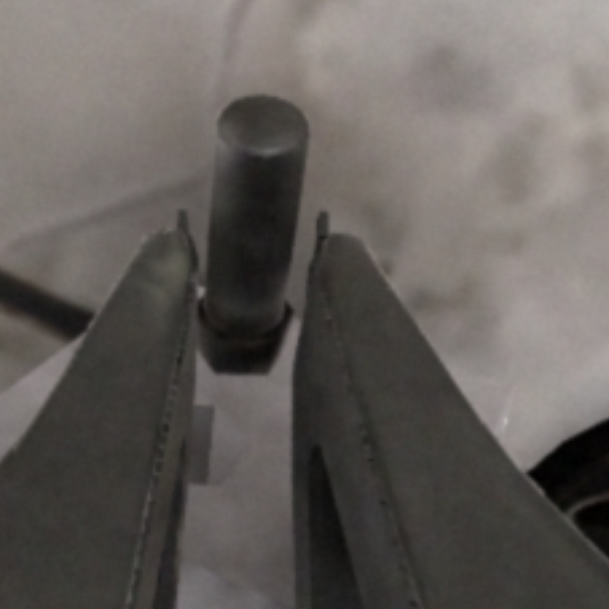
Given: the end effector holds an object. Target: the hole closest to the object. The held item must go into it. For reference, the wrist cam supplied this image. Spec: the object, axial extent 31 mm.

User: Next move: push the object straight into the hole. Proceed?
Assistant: Not yet. Tilt the object's back end 18° away from the viewer, pivoting on its leading end. Shift the object 5.6 mm to the left. Then push it straight in.

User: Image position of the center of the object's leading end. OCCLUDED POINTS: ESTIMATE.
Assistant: x=239, y=343

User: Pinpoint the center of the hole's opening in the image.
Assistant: x=180, y=441

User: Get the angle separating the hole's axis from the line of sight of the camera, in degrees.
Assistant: 48°

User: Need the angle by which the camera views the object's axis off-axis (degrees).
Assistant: 37°

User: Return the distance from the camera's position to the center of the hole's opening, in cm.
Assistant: 10.9 cm

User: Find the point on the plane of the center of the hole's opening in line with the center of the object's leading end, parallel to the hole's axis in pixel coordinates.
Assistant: x=227, y=454

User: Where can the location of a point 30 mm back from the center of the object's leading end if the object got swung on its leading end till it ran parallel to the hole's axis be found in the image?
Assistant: x=266, y=84
